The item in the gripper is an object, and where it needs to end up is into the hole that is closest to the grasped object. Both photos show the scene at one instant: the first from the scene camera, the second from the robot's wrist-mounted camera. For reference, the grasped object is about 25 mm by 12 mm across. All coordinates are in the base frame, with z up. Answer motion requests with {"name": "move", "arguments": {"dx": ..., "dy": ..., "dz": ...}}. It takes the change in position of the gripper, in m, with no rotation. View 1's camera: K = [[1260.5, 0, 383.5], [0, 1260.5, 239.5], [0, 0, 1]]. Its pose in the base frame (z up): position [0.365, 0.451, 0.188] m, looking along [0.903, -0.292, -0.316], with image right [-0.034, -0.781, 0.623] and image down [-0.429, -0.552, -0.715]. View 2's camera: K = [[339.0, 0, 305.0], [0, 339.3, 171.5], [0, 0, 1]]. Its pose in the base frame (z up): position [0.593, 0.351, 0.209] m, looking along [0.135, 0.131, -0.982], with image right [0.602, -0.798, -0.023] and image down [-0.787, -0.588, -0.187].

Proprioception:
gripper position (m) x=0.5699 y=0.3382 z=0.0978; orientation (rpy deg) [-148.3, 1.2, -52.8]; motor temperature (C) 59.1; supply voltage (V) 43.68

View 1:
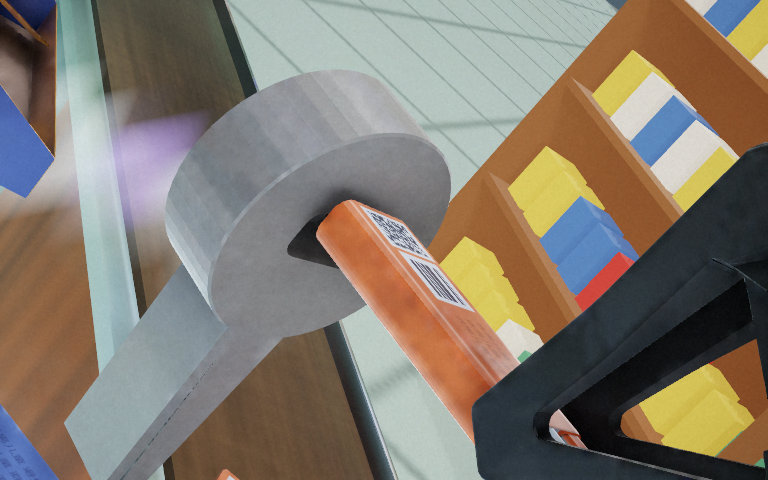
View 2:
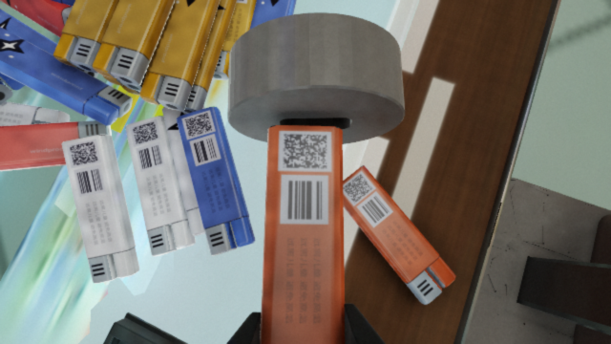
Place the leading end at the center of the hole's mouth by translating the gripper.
{"name": "move", "arguments": {"dx": 0.0066, "dy": 0.0003, "dz": -0.0086}}
